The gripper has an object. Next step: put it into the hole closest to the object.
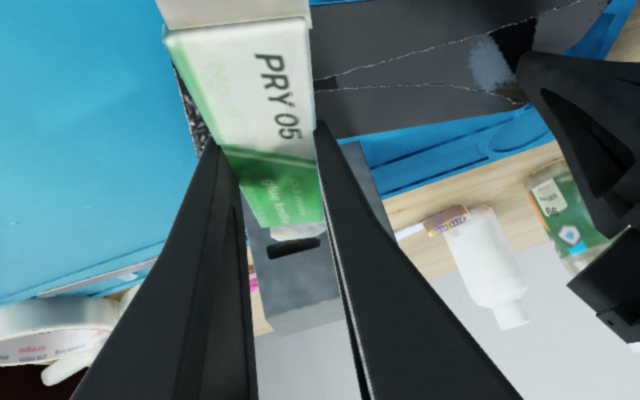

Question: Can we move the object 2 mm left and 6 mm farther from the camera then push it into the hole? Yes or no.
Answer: No. Turn the object 7° counterclockwise, as seen from its tail end. Then make that move, and guide it straight in.
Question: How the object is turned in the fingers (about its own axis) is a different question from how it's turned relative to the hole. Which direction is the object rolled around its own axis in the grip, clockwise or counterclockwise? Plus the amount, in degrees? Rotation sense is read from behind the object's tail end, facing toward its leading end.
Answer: 0°
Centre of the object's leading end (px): (298, 238)
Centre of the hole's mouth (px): (294, 246)
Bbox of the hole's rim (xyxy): [266, 233, 320, 259]
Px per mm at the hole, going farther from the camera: 2.2
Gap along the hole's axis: 24 mm
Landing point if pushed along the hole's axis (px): (303, 258)
